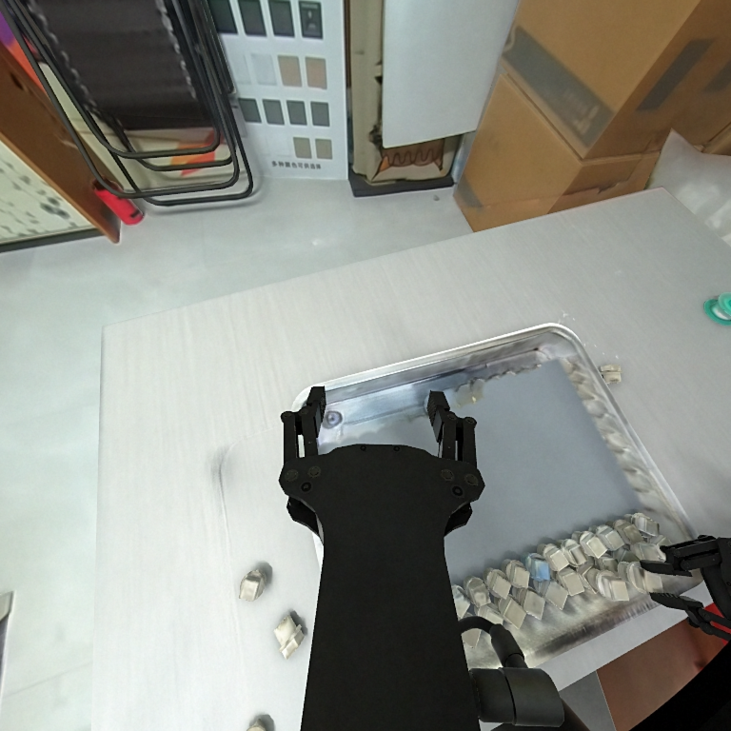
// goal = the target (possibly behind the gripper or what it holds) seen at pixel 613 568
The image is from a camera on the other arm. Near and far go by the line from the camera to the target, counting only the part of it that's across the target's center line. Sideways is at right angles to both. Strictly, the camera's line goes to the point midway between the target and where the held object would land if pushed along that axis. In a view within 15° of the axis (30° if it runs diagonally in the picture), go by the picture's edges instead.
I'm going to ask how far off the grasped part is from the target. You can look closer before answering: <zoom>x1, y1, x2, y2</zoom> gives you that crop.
<zoom>590, 520, 690, 620</zoom>
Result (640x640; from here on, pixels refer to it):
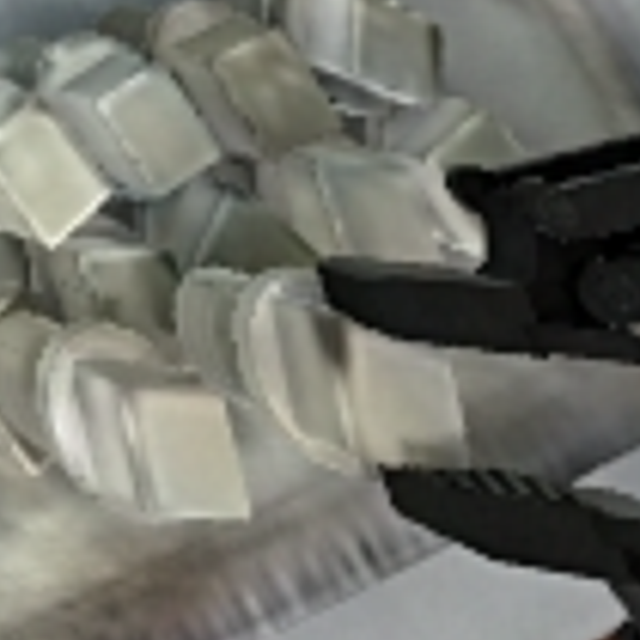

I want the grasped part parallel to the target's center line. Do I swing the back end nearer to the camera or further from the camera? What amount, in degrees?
further, 0.8°

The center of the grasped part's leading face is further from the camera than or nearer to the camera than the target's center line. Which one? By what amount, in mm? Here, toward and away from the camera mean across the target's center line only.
further, 1.7 mm

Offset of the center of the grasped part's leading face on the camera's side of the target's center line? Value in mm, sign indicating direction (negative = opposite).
-1.7

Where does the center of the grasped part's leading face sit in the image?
x=227, y=333

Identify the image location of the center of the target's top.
x=150, y=313

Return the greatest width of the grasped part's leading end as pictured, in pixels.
152 px

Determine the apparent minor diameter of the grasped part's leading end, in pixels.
99 px

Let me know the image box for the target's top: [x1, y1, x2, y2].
[82, 248, 219, 378]

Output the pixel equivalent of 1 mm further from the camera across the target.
6.1

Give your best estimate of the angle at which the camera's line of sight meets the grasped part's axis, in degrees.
42.8°

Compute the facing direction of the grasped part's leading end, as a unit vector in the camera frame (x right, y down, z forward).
[-0.03, 0.39, 0.92]

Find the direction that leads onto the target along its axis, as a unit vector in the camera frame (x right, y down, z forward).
[-0.03, 0.37, 0.93]

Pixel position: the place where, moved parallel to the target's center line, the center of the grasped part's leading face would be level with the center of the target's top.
x=159, y=306

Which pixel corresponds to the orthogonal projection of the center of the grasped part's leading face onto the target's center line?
x=217, y=340

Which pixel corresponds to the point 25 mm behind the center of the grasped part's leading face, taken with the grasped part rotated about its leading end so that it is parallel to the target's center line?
x=381, y=394

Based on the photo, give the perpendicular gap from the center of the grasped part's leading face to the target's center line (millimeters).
2.4 mm
